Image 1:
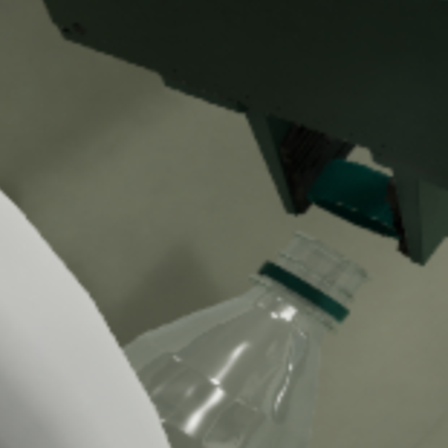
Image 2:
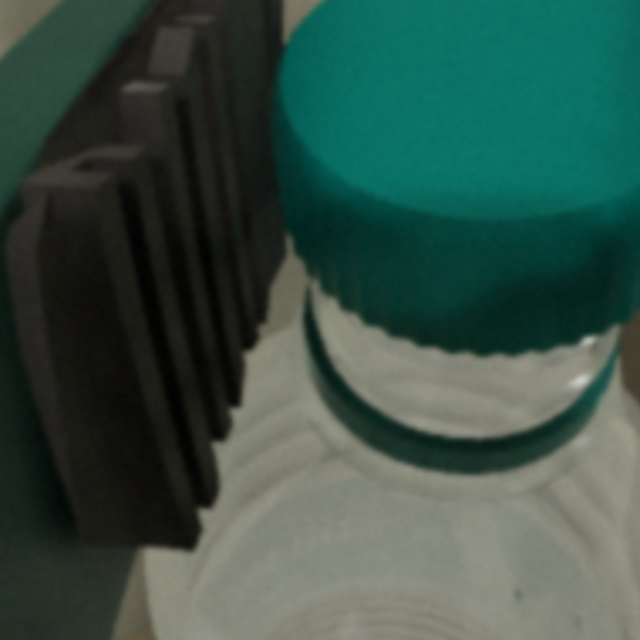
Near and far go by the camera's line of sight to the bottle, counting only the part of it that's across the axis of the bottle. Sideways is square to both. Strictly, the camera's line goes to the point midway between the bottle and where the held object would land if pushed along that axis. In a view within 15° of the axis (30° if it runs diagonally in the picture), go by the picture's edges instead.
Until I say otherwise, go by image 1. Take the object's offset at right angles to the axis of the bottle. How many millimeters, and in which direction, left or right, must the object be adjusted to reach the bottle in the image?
1.7 mm, right
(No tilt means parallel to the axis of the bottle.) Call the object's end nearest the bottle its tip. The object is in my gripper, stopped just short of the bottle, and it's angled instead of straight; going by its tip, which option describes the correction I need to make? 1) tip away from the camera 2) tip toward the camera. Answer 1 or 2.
1
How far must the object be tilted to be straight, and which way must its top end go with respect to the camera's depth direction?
2 degrees, top end toward the camera
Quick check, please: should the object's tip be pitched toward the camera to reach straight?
No
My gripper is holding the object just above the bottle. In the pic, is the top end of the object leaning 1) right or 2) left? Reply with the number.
2
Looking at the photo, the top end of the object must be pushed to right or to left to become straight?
right
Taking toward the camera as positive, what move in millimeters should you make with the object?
-4.3 mm
